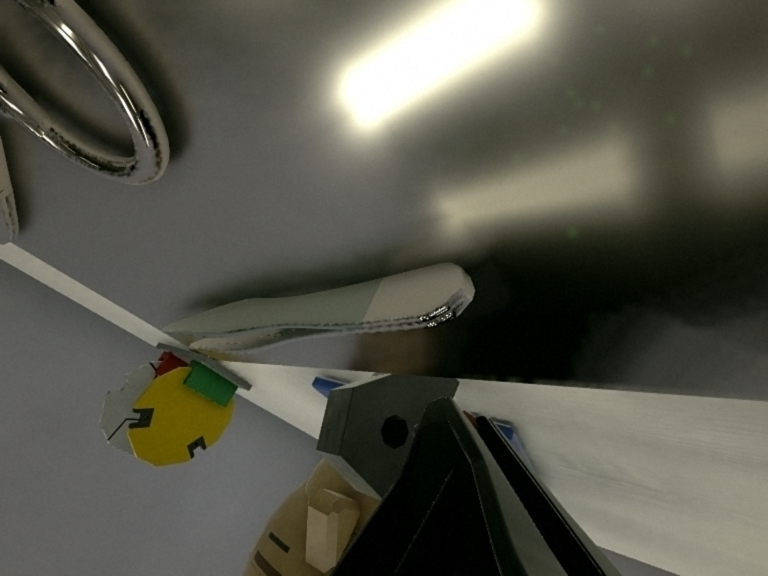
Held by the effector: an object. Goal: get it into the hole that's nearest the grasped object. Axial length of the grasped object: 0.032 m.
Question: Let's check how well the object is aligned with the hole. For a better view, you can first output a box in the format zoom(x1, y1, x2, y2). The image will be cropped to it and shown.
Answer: zoom(350, 400, 450, 500)
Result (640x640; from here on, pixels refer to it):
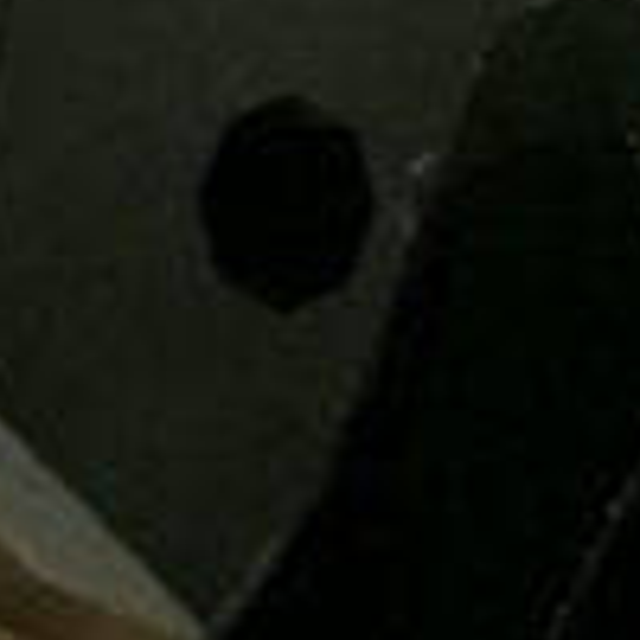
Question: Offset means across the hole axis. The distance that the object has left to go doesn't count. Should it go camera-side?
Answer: Yes.
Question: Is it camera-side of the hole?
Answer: No.
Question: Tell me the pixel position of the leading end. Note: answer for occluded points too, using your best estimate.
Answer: (409, 209)
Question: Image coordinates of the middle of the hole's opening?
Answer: (288, 201)
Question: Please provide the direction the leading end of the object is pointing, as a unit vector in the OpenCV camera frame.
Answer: [-0.49, 0.34, 0.81]
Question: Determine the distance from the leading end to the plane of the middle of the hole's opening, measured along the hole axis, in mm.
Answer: 8.9
